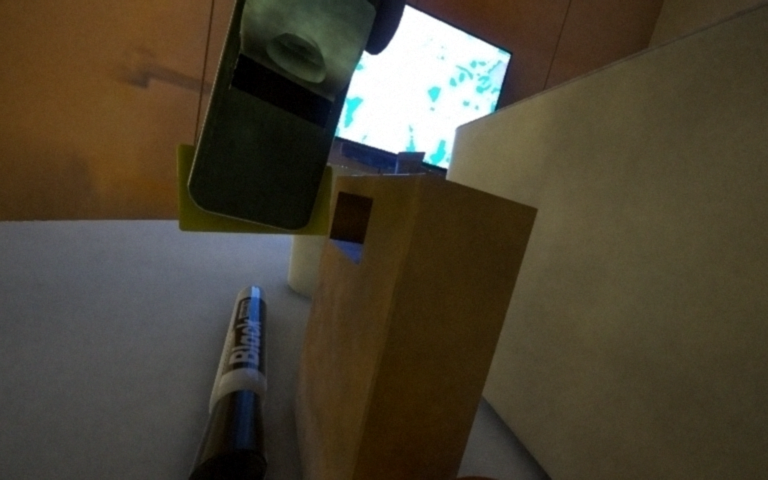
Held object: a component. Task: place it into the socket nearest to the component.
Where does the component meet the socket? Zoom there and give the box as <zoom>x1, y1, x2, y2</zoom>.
<zoom>260, 110, 440, 290</zoom>
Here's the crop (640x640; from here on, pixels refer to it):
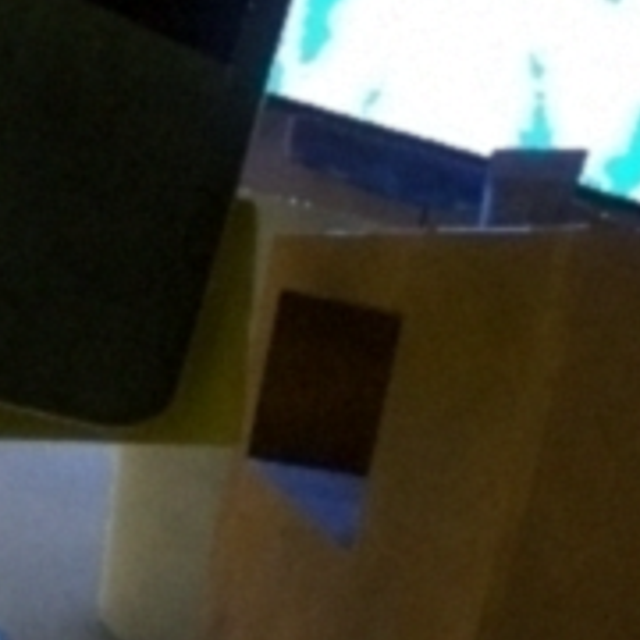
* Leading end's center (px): [203, 309]
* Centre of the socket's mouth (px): [309, 398]
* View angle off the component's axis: 79 deg
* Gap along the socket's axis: 10.4 mm
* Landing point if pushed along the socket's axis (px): [326, 336]
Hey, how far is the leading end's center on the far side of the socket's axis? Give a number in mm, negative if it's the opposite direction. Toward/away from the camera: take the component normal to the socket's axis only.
-1.5
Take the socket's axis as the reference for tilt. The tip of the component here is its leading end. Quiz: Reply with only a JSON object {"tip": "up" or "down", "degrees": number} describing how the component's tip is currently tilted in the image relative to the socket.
{"tip": "up", "degrees": 7}
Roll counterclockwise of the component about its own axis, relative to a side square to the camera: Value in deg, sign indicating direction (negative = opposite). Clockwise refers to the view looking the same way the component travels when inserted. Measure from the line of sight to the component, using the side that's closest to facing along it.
-3
